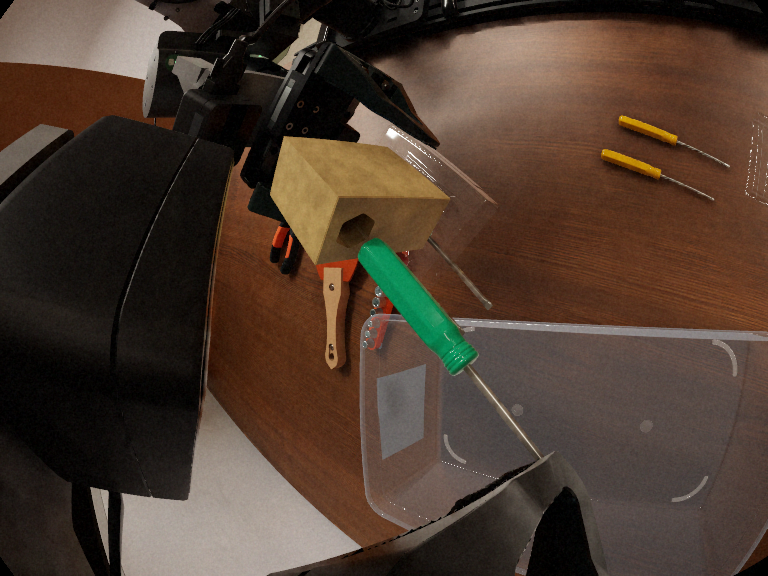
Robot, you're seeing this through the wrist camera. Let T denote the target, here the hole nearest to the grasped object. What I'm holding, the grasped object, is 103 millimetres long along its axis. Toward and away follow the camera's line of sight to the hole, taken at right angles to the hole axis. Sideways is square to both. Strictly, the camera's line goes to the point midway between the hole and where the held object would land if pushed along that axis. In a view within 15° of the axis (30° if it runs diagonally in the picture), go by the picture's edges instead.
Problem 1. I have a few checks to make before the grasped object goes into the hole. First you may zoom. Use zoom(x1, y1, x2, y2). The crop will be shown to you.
zoom(300, 180, 470, 350)
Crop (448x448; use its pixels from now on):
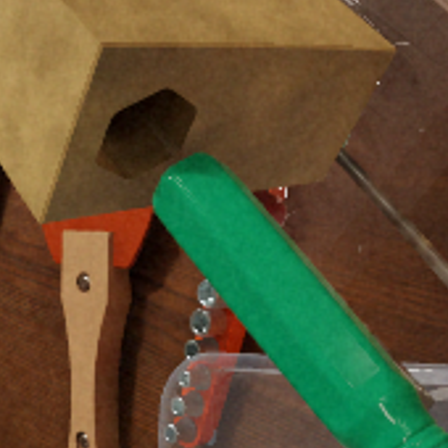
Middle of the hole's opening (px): [147, 135]
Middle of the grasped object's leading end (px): [181, 176]
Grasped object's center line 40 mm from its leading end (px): [370, 407]
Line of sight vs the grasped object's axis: 57 degrees
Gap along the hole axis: 7.6 mm
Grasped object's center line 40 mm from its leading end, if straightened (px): [370, 405]
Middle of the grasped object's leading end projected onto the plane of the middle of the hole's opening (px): [152, 141]

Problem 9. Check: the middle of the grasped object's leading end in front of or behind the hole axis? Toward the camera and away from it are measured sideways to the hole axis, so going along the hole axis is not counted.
Behind

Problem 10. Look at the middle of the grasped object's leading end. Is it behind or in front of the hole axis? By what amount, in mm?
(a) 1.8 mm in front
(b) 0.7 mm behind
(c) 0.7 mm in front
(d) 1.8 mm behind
d
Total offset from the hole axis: 1.8 mm
